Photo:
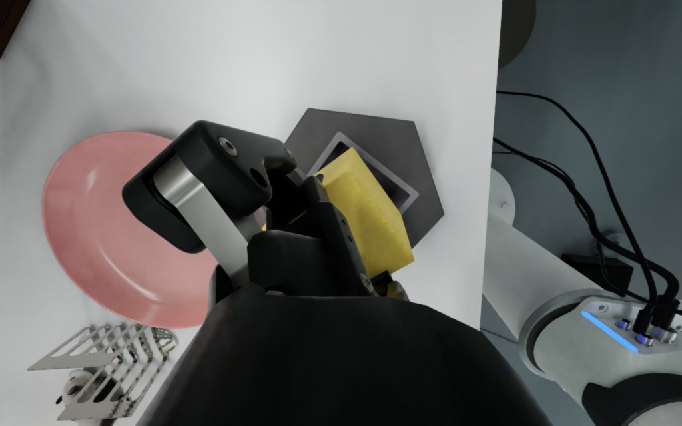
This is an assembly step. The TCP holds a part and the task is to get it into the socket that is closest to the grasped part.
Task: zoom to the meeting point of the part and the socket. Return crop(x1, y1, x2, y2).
crop(220, 90, 440, 310)
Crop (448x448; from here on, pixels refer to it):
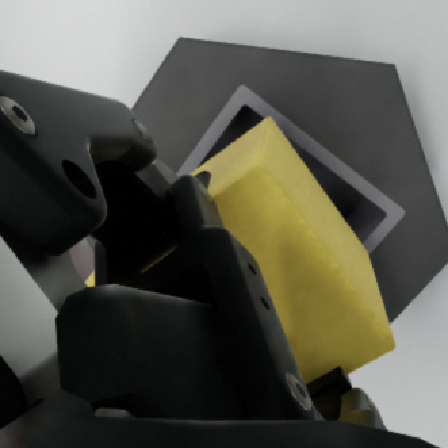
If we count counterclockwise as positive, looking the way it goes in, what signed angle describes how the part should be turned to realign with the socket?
17°
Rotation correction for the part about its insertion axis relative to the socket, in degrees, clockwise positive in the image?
-17
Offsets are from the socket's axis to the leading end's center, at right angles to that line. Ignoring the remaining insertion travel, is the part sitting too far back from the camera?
No.
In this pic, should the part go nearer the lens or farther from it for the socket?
Farther
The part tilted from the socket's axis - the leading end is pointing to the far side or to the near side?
Near side
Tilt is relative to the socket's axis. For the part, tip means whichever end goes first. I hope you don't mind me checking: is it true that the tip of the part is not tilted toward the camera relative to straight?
No
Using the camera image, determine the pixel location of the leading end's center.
(251, 233)
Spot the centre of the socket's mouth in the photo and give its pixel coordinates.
(262, 229)
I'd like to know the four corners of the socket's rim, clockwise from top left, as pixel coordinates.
(244, 102), (388, 214), (279, 339), (141, 244)
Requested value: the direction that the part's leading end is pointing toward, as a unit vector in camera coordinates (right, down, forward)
[0.07, -0.39, 0.92]
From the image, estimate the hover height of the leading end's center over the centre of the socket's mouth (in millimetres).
8.0 mm
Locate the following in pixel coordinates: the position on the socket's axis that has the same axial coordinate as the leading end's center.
(262, 236)
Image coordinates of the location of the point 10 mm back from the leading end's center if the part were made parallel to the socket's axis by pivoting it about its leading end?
(251, 242)
